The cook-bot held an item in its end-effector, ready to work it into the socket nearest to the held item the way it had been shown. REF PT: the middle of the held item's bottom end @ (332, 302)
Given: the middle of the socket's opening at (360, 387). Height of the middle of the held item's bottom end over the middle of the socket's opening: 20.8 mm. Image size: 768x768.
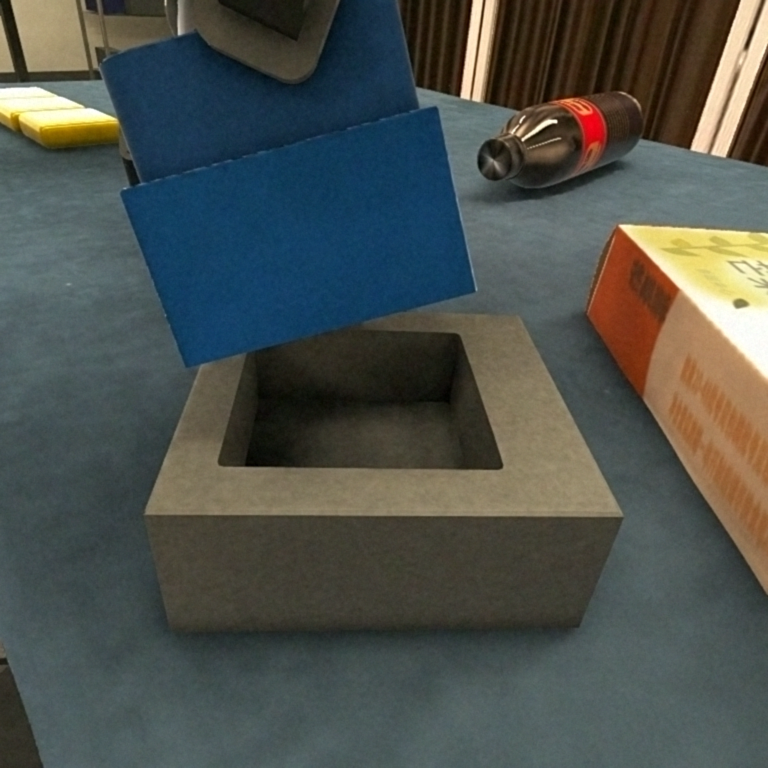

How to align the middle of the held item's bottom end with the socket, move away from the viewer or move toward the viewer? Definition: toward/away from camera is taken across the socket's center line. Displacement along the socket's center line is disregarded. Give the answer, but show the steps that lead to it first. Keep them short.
Leading end at (332, 302), socket at (360, 387)
Gap along the axis ≈ 20.8 mm
Pushed straight in, it lands at (331, 369)
Its miss has a component of 16.7 px away from the viewer
Scale that way ≈ 2.0 px/mm
Offset = 16.7 / 2.0 = 8.4 mm
Answer: toward

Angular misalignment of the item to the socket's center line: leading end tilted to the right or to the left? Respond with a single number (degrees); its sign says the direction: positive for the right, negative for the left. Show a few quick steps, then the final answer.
Leading end at (332, 302)
50 mm back along its center line: (274, 97)
If it were straight, that would be at (336, 90)
The difference has a component of 66.4 px to the left
At about 4.51 px/mm, that's 66.4 / 4.51 = 14.7 mm
Its top leans asin(14.7 / 50) = 17° that way, so its leading end points to the right
Answer: 17

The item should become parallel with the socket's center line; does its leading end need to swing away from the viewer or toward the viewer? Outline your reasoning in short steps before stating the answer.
If it were straight, the item would be seen about 64° from end-on
It's seen about 80° from end-on
Its top leans 80 - 64 = 16° away from the viewer, so its leading end points toward the viewer
Answer: away

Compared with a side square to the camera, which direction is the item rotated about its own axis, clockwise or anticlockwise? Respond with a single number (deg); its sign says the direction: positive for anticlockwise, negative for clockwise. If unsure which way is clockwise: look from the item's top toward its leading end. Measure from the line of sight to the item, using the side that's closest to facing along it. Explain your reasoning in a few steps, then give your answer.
Across its leading end, its midline runs from (214, 334) to (452, 270)
Square to the camera, that would run from (212, 335) to (450, 269)
So it's rolled about 4° clockwise
Answer: -4

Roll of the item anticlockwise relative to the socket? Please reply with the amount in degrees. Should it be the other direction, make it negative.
2

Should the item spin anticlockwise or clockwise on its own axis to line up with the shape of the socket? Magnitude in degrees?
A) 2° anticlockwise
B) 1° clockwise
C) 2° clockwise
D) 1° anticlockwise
C

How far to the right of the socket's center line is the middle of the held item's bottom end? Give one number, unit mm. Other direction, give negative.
-8.1

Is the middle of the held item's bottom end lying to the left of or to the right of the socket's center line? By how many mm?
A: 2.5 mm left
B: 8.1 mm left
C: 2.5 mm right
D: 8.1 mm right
B
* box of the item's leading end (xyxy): [183, 257, 479, 369]
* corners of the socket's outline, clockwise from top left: (254, 326), (460, 332), (505, 470), (215, 466)
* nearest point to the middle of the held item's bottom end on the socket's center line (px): (364, 318)
